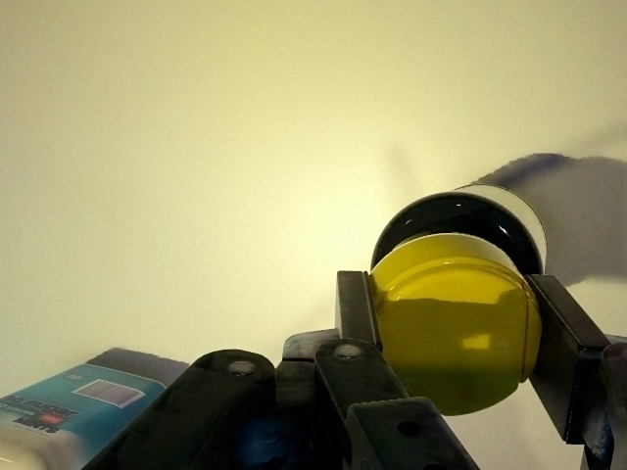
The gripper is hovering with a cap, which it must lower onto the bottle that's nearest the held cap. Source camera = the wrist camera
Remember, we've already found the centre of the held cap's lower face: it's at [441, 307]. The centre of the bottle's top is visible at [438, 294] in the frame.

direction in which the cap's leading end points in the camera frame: [-0.02, -0.45, 0.89]

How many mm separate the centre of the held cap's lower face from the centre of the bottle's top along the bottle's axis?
Hard to tell when looking along the axis: about 0 to 17 mm. A look from the side would help.
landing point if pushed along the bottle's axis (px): [447, 299]
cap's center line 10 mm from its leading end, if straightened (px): [434, 315]

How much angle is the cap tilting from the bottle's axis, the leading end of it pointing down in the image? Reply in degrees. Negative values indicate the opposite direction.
-21

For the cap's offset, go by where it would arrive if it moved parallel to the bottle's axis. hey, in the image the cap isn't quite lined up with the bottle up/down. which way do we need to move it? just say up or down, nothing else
up

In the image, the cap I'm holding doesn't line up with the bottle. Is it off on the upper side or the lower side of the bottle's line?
lower

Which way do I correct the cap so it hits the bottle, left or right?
left

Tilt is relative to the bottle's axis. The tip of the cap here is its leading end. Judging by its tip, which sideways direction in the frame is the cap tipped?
Left

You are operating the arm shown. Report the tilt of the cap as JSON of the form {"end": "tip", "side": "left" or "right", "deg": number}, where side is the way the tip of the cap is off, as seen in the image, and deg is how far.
{"end": "tip", "side": "left", "deg": 19}
